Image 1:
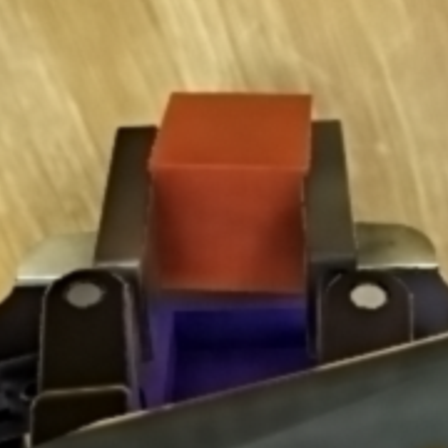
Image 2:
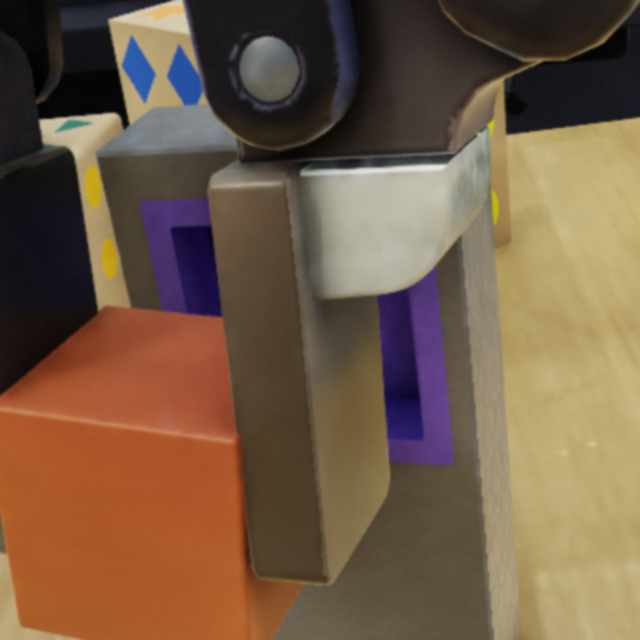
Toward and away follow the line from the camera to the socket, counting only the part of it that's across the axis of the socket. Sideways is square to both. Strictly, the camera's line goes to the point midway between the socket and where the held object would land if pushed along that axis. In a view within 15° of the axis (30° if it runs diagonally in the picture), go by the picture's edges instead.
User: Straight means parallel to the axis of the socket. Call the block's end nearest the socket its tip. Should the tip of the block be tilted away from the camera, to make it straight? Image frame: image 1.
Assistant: No
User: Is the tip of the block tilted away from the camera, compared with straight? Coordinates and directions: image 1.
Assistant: Yes
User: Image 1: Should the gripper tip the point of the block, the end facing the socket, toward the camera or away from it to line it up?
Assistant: Toward the camera
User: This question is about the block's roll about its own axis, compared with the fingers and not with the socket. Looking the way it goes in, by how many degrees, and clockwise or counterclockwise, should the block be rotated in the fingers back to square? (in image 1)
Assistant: It should be rotated 5.1° counterclockwise back to square.
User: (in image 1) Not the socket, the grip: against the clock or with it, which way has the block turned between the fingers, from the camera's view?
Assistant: with
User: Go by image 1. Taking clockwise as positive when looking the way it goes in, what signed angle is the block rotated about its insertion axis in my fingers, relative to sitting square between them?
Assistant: 5.1°
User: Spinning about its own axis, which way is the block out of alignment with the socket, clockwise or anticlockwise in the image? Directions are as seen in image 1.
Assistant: It's out clockwise.
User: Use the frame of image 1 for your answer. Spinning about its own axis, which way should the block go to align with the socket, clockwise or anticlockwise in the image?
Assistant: It should go anticlockwise.
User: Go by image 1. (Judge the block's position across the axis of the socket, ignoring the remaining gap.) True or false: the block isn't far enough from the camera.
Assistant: True
